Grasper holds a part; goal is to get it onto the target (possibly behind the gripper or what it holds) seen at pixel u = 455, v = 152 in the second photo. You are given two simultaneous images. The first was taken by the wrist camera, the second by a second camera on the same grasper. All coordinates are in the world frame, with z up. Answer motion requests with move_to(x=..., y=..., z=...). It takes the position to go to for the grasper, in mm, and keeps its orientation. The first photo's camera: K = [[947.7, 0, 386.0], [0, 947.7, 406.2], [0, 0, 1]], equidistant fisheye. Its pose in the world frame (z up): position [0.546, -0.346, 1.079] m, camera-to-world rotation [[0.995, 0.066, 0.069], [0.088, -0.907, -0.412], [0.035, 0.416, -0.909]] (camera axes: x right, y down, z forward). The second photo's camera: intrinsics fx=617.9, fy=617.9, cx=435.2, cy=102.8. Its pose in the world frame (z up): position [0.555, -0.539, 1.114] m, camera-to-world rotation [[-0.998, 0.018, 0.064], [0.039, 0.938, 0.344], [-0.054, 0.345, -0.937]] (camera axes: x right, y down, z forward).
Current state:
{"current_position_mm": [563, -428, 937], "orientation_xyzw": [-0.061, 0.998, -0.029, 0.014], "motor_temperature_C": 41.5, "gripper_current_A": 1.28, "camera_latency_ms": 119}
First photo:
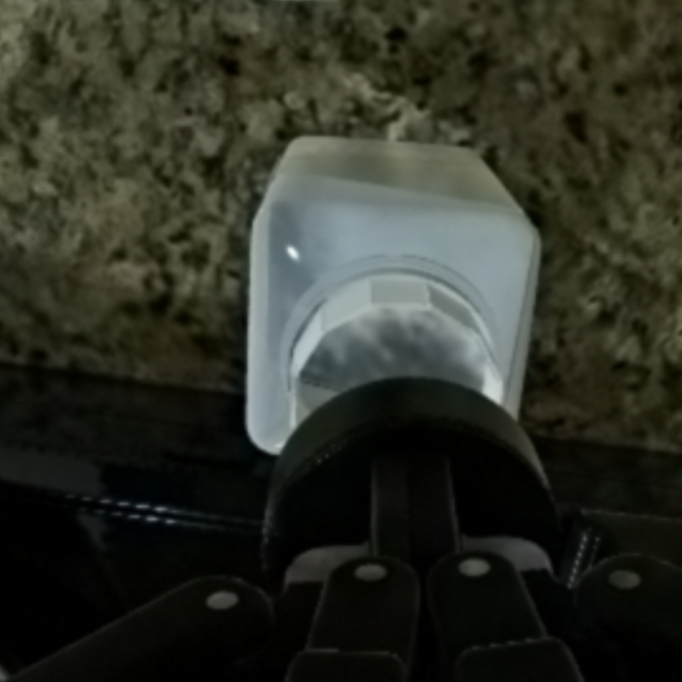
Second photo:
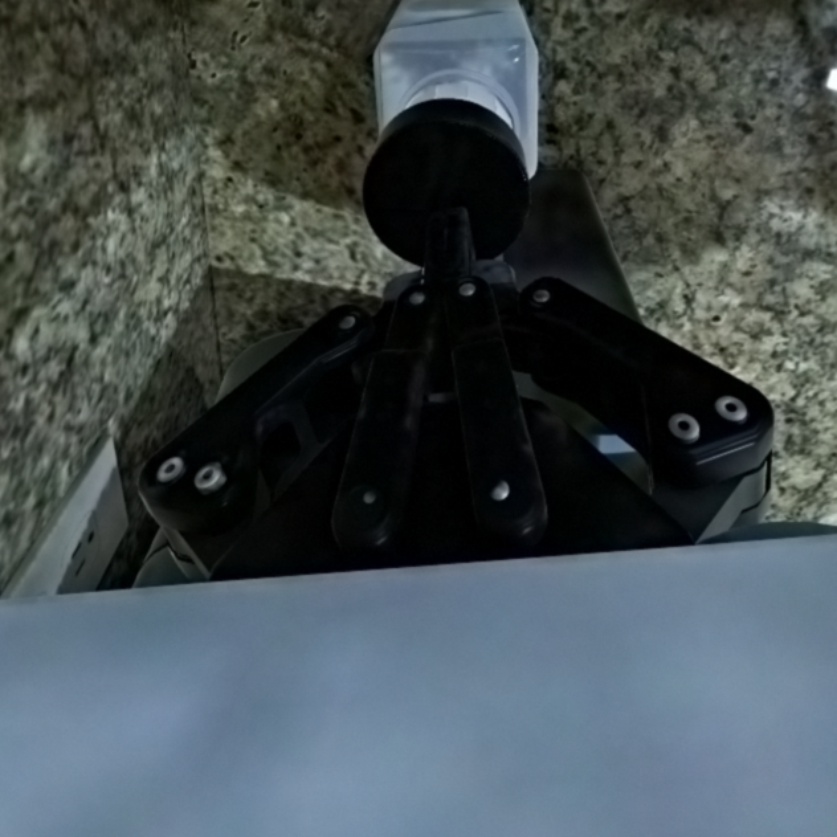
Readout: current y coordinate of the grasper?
-428
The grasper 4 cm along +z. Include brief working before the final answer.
Now at [563, -428, 937]
Move by [0, 0, 40]
x: 563 + 0 = 563
y: -428 + 0 = -428
z: 937 + 40 = 977
Final answer: move_to(x=563, y=-428, z=977)
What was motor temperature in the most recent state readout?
41.5 C
